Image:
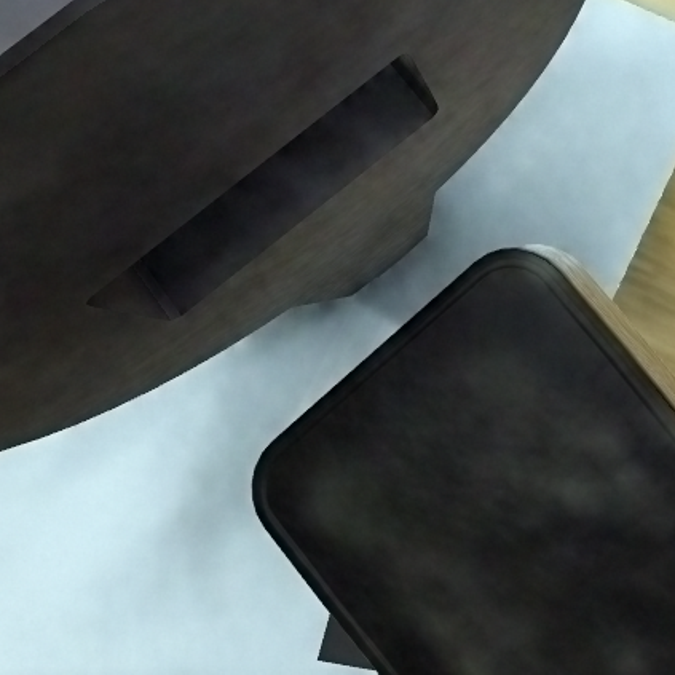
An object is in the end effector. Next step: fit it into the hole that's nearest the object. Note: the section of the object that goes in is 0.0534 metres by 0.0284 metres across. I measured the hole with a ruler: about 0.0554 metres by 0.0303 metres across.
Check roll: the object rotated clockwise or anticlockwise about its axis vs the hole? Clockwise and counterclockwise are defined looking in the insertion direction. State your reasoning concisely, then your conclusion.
Across its leading end, its midline runs from (282, 437) to (511, 235)
Matched to the hole, that would run from (273, 441) to (514, 238)
So it's rolled about 10° anticlockwise
Answer: Anticlockwise
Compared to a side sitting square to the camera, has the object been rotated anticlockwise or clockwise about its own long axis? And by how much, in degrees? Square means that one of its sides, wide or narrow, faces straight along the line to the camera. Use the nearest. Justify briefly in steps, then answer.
Across its leading end, its midline runs from (282, 437) to (511, 235)
Square to the camera, that would run from (268, 442) to (514, 240)
So it's rolled about 16° anticlockwise
Answer: Anticlockwise, 16°
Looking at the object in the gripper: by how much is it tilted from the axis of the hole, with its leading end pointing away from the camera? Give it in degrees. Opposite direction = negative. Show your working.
If it were straight, the object would be seen about 83° from end-on
It's seen about 83° from end-on
Its tail end leans 83 - 83 = 0°
Answer: 0
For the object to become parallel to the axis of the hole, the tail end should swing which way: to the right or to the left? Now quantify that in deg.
Left, 1°
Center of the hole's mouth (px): (281, 197)
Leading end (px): (395, 338)
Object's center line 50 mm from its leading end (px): (626, 623)
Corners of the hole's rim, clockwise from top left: (75, 309), (412, 45), (439, 112), (175, 320)
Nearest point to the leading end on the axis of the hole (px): (391, 339)
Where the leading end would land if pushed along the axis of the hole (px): (287, 198)
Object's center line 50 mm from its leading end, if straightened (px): (620, 630)
